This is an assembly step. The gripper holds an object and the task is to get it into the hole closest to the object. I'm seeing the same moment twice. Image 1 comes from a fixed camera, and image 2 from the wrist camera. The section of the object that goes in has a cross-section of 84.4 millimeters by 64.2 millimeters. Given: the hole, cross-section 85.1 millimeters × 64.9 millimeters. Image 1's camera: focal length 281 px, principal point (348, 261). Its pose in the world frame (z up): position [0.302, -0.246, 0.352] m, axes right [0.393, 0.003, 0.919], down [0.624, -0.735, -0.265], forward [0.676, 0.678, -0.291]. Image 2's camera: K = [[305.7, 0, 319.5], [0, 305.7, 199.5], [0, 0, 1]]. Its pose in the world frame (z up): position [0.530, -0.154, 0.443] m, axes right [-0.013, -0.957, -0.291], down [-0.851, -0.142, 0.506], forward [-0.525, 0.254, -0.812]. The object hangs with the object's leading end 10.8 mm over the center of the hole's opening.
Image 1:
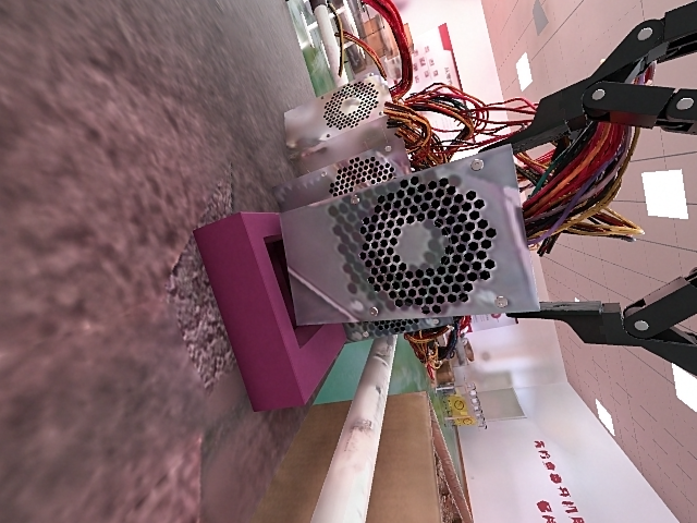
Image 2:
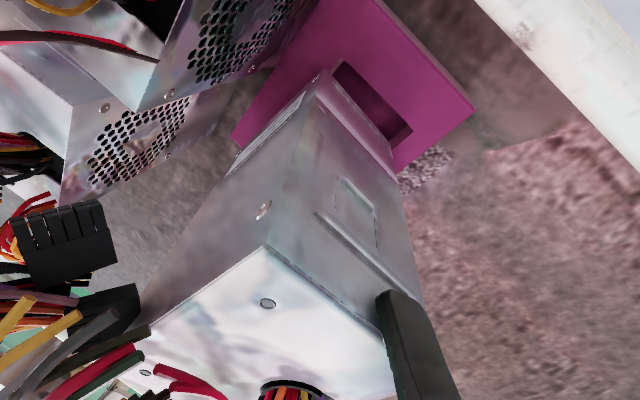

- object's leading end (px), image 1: (312, 266)
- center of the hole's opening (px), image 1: (300, 283)
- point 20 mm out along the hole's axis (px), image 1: (322, 277)
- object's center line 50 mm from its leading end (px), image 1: (366, 256)
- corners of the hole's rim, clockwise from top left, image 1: (262, 236), (301, 231), (329, 318), (300, 350)
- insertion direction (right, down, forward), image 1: [-0.92, 0.26, 0.29]
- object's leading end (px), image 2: (311, 146)
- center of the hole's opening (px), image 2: (334, 139)
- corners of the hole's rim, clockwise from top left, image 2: (341, 56), (414, 130), (330, 203), (268, 147)
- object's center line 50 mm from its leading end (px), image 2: (301, 186)
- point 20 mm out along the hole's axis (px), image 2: (327, 150)
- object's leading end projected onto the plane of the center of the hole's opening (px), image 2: (316, 141)
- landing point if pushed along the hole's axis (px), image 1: (301, 269)

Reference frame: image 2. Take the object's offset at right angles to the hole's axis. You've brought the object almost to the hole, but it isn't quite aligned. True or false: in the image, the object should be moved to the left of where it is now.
False

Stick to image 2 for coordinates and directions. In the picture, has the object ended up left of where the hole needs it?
Yes

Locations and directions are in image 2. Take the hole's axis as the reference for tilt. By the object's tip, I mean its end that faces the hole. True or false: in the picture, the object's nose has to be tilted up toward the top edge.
False

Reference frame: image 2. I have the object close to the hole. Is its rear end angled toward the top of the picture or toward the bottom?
Bottom

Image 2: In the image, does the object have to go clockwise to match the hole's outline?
No.

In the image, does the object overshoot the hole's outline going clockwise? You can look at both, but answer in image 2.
Yes.

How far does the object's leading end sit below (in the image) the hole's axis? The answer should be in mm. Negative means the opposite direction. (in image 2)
+2.6

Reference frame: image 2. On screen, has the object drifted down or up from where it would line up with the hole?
Down

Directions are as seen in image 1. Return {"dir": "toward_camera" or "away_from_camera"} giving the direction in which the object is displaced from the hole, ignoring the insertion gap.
{"dir": "away_from_camera"}
